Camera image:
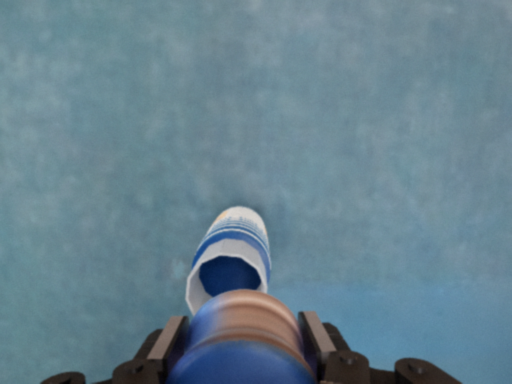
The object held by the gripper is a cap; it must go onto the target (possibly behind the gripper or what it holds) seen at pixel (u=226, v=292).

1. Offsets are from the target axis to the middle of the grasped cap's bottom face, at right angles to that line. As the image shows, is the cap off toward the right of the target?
Yes

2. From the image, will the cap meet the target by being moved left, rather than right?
Yes

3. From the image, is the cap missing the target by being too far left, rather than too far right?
No

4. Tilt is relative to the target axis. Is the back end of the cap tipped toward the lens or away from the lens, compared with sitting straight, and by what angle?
Away from the lens, 5°

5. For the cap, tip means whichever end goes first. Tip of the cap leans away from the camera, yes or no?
No

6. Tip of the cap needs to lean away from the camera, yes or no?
Yes

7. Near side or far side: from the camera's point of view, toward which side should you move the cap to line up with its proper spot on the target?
Near side

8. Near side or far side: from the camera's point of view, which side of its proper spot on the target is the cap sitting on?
Far side

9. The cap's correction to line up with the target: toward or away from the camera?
Toward
